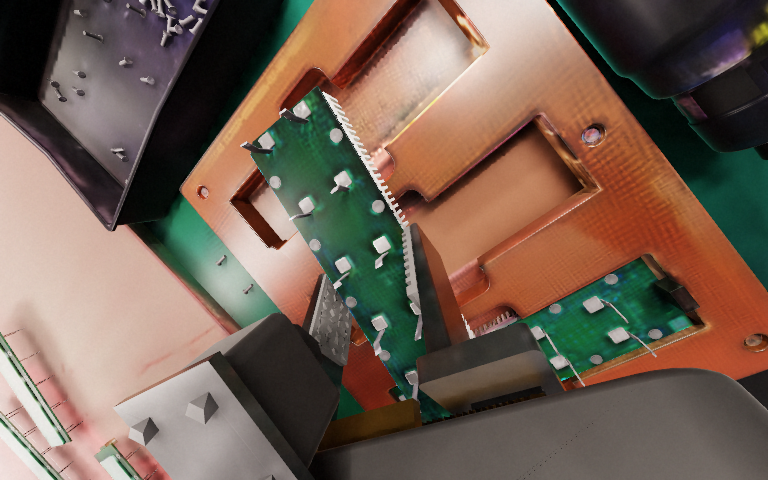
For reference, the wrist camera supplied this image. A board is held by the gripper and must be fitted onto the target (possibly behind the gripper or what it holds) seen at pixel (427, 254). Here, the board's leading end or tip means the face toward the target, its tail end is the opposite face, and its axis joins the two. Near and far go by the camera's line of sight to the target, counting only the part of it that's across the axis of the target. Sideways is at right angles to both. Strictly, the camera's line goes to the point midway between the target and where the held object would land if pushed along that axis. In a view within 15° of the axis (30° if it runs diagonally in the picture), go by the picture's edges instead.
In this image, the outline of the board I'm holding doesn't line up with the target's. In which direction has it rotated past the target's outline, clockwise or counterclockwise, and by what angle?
Clockwise, 9°.
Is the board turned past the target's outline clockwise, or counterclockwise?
clockwise
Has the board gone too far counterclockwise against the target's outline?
No
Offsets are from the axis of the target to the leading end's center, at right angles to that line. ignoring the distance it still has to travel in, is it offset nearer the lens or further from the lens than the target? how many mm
further from the lens, 9 mm
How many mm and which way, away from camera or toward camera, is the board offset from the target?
9 mm away from the camera.
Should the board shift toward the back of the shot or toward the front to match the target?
Toward the front
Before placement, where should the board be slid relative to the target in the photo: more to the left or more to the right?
It should be slid more to the right.
